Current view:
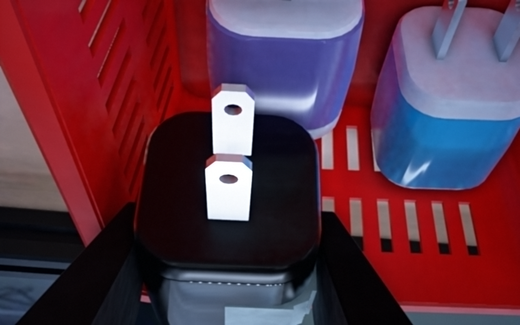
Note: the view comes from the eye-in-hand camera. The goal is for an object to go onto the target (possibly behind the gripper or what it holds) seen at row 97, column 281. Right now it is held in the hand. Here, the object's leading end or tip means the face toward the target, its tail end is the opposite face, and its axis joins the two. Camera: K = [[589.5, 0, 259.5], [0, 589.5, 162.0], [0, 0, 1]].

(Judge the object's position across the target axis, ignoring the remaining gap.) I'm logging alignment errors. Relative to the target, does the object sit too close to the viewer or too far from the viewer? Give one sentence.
It sits too far from the viewer.
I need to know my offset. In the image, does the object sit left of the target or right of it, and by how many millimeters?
Left of it, 9.0 mm
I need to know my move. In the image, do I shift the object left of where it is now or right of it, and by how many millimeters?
Right of it, 9.0 mm
